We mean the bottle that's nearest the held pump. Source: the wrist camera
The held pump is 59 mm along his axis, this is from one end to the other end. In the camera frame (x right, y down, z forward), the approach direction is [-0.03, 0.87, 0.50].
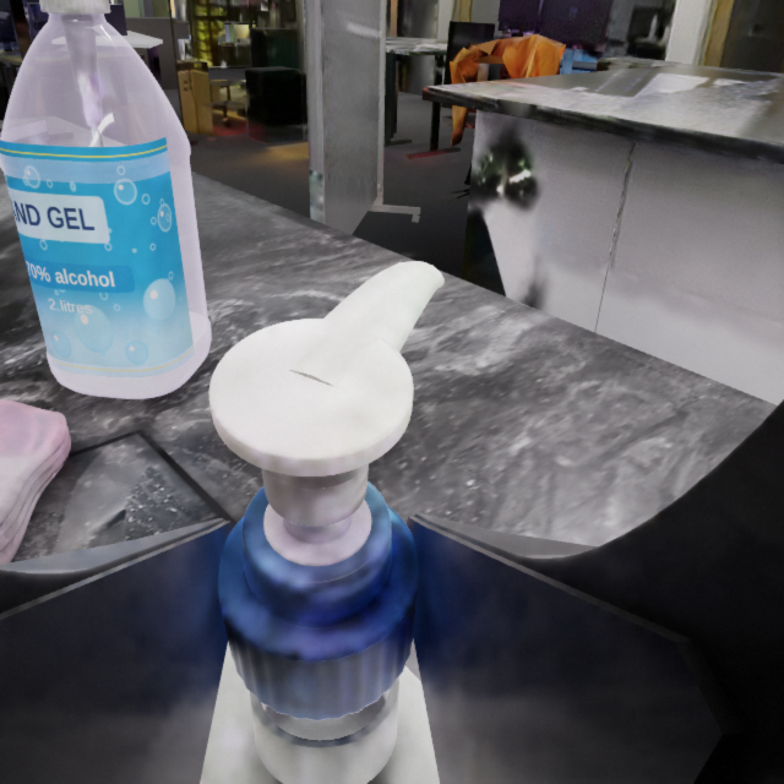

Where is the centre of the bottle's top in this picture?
x=325, y=679
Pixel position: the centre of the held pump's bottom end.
x=323, y=630
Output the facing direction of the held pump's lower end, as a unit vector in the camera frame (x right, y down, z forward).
[-0.05, 0.72, 0.69]
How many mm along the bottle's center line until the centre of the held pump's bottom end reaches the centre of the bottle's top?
12.8 mm
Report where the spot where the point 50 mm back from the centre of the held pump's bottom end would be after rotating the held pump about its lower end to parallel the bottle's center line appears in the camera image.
x=315, y=367
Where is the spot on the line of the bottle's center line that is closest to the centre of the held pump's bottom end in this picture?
x=323, y=628
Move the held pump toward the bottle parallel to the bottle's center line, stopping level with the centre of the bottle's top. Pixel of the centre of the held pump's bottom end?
x=324, y=681
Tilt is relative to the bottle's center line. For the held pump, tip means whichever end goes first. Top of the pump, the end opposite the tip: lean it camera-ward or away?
Away
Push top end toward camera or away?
away
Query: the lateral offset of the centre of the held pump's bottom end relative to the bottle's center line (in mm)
0.5 mm
